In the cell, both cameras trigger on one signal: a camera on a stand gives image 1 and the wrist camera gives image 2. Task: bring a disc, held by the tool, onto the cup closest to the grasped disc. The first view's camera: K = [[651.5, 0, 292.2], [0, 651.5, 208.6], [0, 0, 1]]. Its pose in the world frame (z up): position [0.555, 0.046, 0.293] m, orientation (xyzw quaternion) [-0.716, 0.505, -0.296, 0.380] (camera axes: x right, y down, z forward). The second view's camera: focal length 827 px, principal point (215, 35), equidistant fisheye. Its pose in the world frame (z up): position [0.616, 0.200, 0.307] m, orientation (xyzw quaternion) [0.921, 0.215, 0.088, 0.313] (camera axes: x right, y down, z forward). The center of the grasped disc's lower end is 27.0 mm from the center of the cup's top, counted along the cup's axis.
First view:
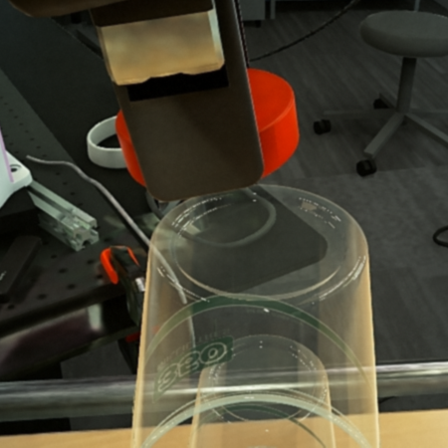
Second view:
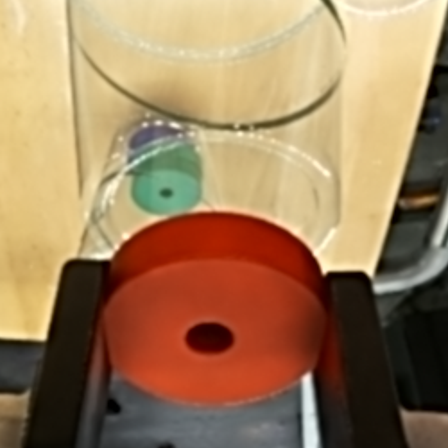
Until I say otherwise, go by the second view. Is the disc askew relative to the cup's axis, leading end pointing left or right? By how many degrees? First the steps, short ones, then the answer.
Leading end at (213, 292)
10 mm back along its center line: (213, 337)
If it were straight, that would be at (215, 343)
The difference has a component of 1.5 px left
At about 6.36 px/mm, that's 1.5 / 6.36 = 0.2 mm
Its back end leans asin(0.2 / 10) = 1° that way, so its leading end points right
Answer: right, 1 degree

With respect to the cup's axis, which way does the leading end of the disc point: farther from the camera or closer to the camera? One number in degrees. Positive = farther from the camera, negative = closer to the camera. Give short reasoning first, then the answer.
If it were straight, the disc would be seen about 56° from end-on
It's seen about 46° from end-on
Its back end leans 56 - 46 = 10° closer to the camera, so its leading end points farther from the camera
Answer: 10

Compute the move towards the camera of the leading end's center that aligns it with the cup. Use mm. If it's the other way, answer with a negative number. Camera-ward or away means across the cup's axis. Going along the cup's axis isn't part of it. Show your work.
The second view: leading end at (213, 292), cup at (212, 209)
The first view: leading end at (213, 147), cup at (259, 245)
Let g be the gap along the axis, d the offset away from the second view's camera, and s the offset to the right in the second view
s ≈ -0.2 mm
In the second view it looks 14.0 mm out along the axis: 0.76 g + 0.64 d = 14.0
In the first view it looks -10.1 mm across the axis (right is positive): 0.99 d - 0.13 s = -10.1
Solving: g = 27.0 mm, d = -10.2 mm
Answer: -10.2
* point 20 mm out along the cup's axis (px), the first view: (260, 172)
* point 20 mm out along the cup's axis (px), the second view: (215, 292)
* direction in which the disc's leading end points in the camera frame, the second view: [0.00, -0.48, 0.88]
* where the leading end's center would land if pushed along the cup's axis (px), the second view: (209, 174)
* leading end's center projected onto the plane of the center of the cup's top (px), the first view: (216, 249)

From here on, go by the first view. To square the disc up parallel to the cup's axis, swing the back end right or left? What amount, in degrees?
right, 9 degrees

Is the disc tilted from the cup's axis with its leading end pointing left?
no
